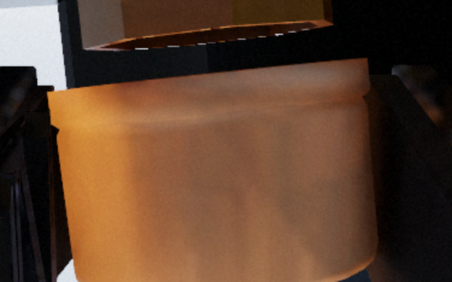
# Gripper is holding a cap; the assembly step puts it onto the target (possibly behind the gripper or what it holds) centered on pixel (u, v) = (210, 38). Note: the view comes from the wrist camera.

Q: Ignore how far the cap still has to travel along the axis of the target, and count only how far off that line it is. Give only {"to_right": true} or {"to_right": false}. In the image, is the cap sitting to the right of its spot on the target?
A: {"to_right": false}

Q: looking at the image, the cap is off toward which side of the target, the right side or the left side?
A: the left side
